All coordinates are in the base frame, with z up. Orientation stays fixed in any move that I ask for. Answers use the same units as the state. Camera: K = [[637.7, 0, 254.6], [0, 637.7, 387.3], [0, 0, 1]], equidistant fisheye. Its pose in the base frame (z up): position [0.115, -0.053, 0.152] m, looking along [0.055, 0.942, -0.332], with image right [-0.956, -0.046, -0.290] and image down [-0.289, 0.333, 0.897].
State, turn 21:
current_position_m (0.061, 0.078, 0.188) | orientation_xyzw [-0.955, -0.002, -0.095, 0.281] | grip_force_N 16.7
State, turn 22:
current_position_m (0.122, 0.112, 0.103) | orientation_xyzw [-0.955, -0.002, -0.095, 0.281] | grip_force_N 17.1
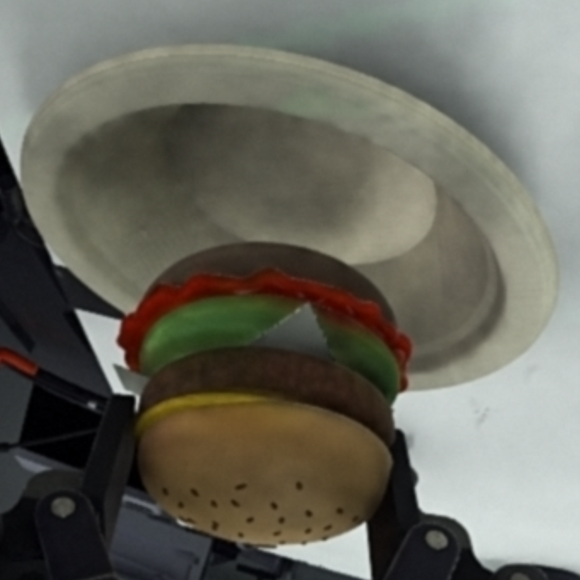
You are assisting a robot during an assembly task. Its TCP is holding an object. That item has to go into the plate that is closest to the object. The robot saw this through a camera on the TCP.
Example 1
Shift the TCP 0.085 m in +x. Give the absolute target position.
(0.207, 0.112, 0.103)
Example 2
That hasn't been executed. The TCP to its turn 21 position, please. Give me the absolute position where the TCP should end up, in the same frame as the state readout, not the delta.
(0.061, 0.078, 0.188)
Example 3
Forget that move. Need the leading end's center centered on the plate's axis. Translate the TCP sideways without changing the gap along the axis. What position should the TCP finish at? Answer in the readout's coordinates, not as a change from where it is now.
(0.124, 0.104, 0.103)
